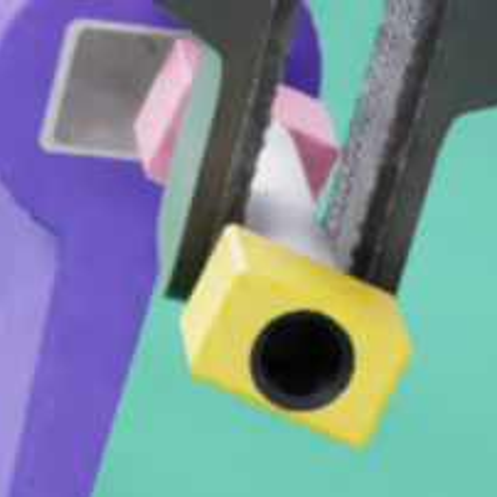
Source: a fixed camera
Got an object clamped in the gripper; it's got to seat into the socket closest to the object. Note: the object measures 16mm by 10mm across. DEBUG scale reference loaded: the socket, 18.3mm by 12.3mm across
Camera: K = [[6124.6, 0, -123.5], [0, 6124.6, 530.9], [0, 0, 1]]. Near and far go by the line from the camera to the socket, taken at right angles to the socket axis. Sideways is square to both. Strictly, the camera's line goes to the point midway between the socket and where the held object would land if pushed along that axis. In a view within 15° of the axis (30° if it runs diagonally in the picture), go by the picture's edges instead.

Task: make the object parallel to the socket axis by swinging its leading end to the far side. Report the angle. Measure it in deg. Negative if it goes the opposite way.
-17
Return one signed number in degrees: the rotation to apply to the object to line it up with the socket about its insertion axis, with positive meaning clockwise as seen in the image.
-14
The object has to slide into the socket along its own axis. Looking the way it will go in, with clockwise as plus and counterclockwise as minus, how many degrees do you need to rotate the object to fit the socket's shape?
-14°
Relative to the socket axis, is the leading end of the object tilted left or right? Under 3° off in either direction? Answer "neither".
Right
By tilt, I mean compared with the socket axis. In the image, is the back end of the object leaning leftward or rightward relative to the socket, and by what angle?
Leftward, 4°
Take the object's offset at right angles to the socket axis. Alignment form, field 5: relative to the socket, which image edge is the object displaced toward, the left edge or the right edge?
Right edge
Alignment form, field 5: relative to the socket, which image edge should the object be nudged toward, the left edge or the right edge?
Left edge
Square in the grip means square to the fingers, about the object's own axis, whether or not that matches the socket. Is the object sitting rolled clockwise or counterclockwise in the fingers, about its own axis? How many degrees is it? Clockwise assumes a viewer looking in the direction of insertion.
Clockwise, 12°
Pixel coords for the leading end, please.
[229, 116]
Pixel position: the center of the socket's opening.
[154, 95]
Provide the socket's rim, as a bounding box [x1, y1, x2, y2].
[50, 26, 259, 162]
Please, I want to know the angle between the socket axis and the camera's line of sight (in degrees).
30°
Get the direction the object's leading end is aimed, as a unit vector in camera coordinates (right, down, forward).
[-0.02, -0.30, 0.95]
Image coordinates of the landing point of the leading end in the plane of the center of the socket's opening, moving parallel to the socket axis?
[207, 82]
